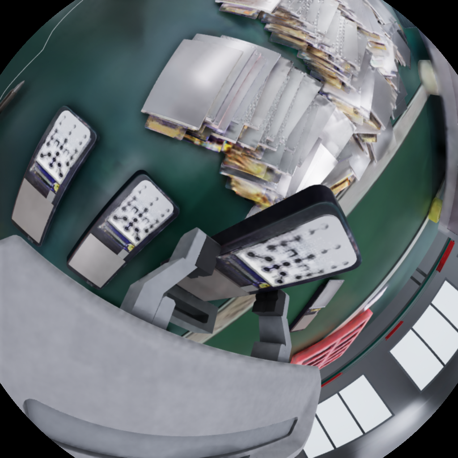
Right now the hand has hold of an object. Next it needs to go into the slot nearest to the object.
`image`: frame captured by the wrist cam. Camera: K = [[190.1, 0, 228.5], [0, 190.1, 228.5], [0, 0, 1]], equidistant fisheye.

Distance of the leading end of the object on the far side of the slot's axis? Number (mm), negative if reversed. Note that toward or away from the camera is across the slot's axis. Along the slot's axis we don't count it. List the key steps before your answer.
Leading end at (181, 284), slot at (188, 309)
Gap along the axis ≈ 15.3 mm
Pushed straight in, it lands at (171, 286)
Its miss has a component of 12.9 px nearer to the camera
Scale that way ≈ 0.89 px/mm
Offset = 12.9 / 0.89 = 14.5 mm
Answer: -14.5
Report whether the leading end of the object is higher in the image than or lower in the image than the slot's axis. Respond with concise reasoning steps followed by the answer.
Leading end at (181, 284), slot at (188, 309)
Gap along the axis ≈ 15.3 mm
Pushed straight in, it lands at (171, 286)
Its miss has a component of 25.6 px toward the top of the picture
Scale that way ≈ 1.09 px/mm
Offset = 25.6 / 1.09 = 23.5 mm
Answer: higher
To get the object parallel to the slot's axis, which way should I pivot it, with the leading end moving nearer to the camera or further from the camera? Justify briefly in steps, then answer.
If it were straight, the object would be seen about 36° from end-on
It's seen about 32° from end-on
Its back end leans 36 - 32 = 4° nearer to the camera, so its leading end points further from the camera
Answer: nearer
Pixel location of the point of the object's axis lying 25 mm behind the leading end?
(198, 279)
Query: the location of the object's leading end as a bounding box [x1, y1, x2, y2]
[160, 266, 202, 299]
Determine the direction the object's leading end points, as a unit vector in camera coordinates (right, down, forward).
[-0.69, 0.35, 0.63]
